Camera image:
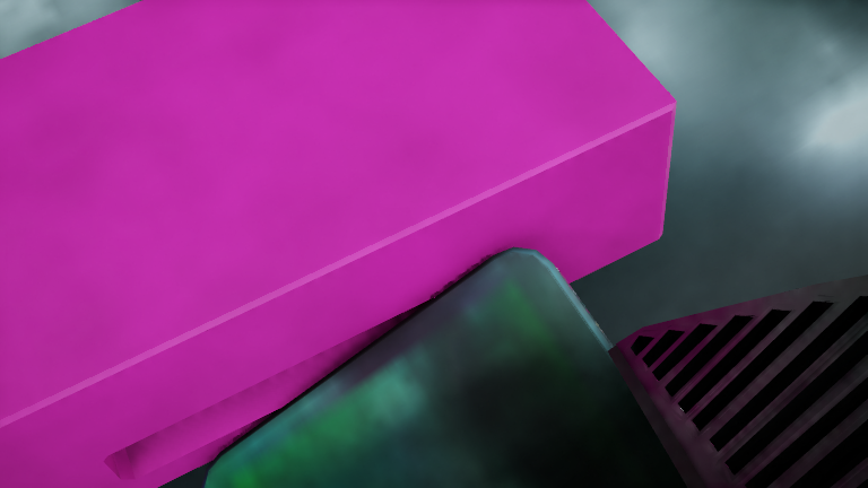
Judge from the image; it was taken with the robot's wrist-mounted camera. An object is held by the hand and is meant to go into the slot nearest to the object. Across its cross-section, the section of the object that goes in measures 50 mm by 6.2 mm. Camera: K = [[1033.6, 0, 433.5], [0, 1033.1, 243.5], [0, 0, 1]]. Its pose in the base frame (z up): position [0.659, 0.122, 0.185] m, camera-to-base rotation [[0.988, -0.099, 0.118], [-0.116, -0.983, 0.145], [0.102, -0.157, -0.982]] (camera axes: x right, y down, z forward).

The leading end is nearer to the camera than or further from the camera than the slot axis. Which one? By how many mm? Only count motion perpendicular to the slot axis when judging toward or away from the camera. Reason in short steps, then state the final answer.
Leading end at [362, 359], slot at [319, 371]
Gap along the axis ≈ 0.5 mm
Pushed straight in, it lands at [361, 356]
Its miss has a component of 5.2 px further from the camera
Scale that way ≈ 4.28 px/mm
Offset = 5.2 / 4.28 = 1.2 mm
Answer: 1.2 mm further

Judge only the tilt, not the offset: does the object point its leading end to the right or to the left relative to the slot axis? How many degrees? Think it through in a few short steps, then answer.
Leading end at [362, 359]
10 mm back along its center line: [403, 429]
If it were straight, that would be at [398, 427]
The difference has a component of 4.2 px to the right
At about 8.83 px/mm, that's 4.2 / 8.83 = 0.5 mm
Its rear end leans asin(0.5 / 10) = 3° that way, so its leading end points to the left
Answer: 3° left

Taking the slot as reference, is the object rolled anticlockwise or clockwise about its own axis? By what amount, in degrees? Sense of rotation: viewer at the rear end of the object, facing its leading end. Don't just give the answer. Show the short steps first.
Across its leading end, its midline runs from [209, 469] to [522, 244]
Matched to the slot, that would run from [183, 457] to [529, 267]
So it's rolled about 19° anticlockwise
Answer: 19° anticlockwise

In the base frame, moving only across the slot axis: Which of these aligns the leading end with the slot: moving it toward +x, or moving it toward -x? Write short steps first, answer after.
Move to the right ≈ -5.2 mm, along [0.93, 0.35, 0.03]
Move further from the camera ≈ -1.2 mm, along [0.19, -0.44, -0.88]
x: -5.2 × 0.93 + -1.2 × 0.19 = -5.1 mm
Answer: -x

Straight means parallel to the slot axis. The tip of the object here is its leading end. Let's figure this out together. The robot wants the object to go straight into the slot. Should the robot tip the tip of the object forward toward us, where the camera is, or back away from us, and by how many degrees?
Back away from us, 9 degrees.

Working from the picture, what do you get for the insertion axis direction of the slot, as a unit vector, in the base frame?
[-0.30, 0.83, -0.48]

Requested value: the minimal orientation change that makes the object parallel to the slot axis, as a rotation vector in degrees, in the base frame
[-8, -4, -3]

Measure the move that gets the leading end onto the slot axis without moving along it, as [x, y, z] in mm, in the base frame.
[-5.1, -1.3, 0.9]

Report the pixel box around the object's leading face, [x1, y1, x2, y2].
[196, 236, 528, 471]

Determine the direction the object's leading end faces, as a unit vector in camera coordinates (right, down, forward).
[-0.50, -0.76, 0.41]

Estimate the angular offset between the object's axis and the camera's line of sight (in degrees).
69

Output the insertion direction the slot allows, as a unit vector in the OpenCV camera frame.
[-0.44, -0.71, 0.55]
